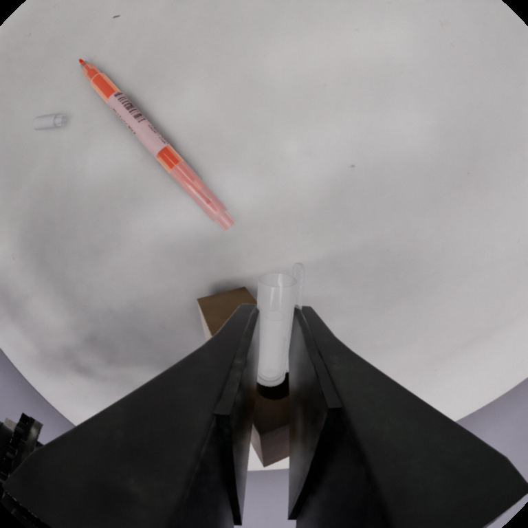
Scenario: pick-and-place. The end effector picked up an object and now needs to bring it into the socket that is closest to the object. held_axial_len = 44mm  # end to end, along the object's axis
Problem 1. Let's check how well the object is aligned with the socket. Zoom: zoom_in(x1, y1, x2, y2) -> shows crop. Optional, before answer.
zoom_in(200, 220, 440, 460)
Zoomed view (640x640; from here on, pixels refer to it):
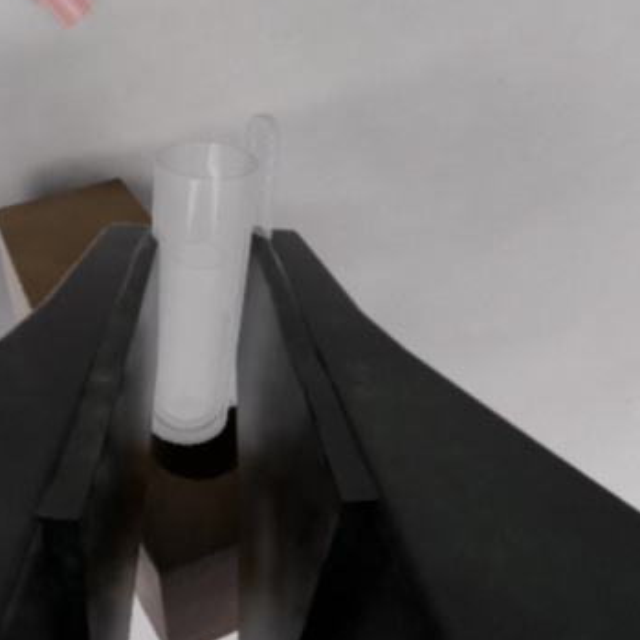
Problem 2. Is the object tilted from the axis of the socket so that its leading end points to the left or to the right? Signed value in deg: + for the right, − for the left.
-5
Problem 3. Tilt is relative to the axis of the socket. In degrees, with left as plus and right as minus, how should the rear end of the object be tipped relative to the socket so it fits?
+5°
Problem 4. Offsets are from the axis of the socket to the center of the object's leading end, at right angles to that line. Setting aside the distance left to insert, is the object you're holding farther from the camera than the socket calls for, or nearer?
Farther
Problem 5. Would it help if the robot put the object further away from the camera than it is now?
No
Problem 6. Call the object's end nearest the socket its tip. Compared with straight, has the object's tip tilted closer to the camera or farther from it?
Closer to the camera.
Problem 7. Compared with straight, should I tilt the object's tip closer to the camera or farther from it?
Farther from the camera.
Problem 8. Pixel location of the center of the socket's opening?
(211, 431)
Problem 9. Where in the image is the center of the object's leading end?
(196, 412)
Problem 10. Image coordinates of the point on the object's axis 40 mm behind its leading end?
(220, 153)
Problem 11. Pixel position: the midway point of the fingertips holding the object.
(203, 326)
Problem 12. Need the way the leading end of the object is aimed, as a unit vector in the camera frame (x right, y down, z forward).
[-0.05, 0.95, 0.31]
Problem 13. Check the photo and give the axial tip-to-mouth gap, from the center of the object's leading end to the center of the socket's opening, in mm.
1.6 mm
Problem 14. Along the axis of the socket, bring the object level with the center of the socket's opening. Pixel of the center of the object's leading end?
(196, 419)
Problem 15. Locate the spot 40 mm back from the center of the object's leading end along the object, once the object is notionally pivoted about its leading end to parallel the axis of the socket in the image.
(191, 176)
